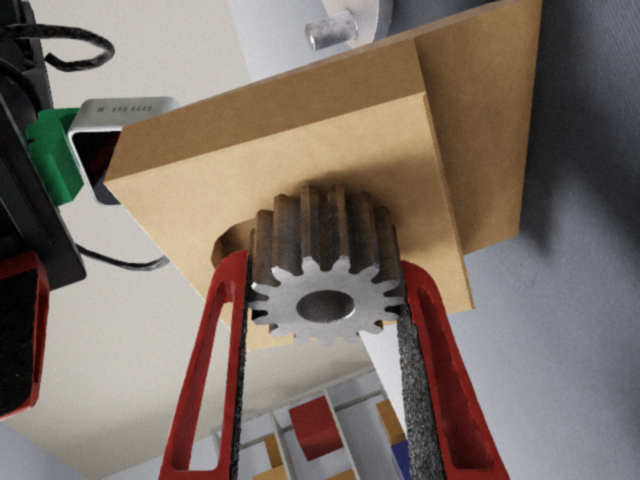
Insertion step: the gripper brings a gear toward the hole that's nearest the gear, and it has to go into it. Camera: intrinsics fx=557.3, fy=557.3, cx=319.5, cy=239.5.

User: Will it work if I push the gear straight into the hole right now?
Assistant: Not yet. Shift the gear 0.013 m to the left and 0.017 m further from the camera. Then guide it straight in.
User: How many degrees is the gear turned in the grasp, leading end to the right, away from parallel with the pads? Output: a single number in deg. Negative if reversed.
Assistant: 0.2
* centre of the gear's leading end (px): (322, 234)
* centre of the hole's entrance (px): (281, 262)
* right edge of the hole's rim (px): (350, 263)
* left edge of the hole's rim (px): (211, 261)
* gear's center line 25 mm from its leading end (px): (326, 305)
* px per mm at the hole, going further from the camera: 2.0
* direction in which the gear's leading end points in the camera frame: [-0.03, -0.76, 0.65]
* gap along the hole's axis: 0.002 m
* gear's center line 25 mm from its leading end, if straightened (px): (324, 305)
